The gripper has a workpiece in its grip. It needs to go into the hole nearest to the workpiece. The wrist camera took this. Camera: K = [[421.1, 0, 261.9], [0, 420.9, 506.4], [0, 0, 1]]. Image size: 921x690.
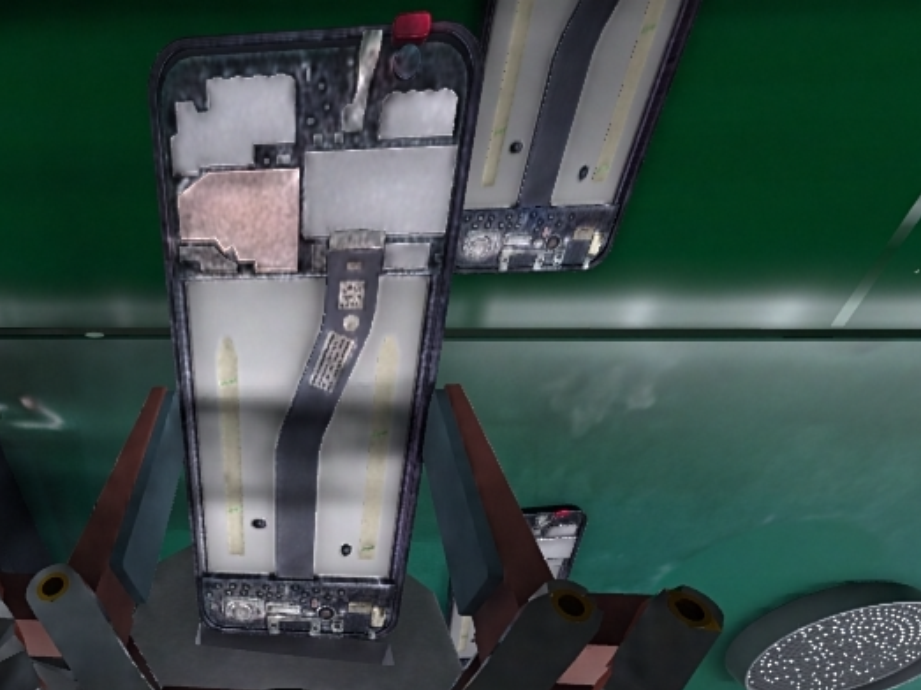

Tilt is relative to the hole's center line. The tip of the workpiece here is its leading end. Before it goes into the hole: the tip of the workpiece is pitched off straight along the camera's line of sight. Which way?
Toward the lens
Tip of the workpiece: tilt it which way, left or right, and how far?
7° to the left
